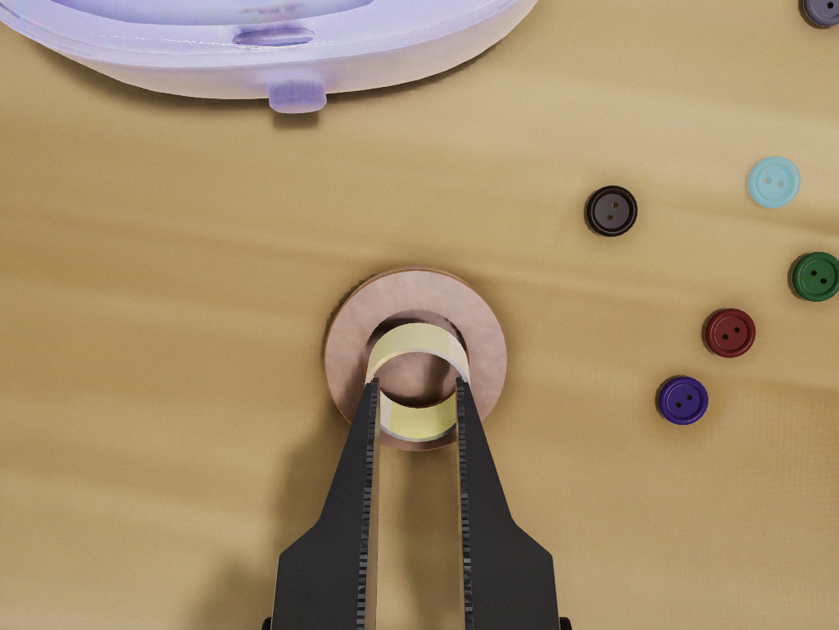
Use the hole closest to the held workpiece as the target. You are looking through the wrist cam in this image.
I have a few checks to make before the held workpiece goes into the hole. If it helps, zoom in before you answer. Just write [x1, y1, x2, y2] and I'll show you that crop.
[330, 220, 560, 450]
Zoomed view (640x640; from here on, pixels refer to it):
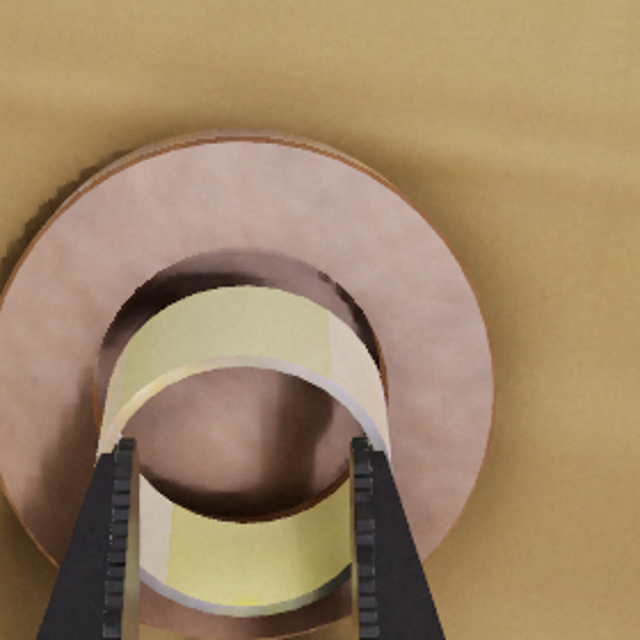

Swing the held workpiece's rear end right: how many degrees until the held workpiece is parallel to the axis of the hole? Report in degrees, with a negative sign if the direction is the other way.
2.0

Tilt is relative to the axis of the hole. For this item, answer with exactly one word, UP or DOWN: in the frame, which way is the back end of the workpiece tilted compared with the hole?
DOWN

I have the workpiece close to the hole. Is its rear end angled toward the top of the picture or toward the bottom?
Bottom

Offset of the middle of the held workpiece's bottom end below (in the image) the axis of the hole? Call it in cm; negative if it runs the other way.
0.0

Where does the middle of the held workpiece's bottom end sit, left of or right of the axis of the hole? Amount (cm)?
0.0 cm

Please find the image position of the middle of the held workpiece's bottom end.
(245, 413)

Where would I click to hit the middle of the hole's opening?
(240, 394)

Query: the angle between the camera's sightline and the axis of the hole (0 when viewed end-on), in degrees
10.4 degrees

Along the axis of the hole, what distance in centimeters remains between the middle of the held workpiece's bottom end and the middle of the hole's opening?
Hard to tell from nearly end-on: roughly 0 to 1.4 cm. A side view would settle it.

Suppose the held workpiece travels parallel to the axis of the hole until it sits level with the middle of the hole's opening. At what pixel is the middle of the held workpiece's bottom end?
(243, 388)

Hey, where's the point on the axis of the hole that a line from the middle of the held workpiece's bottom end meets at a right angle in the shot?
(243, 419)
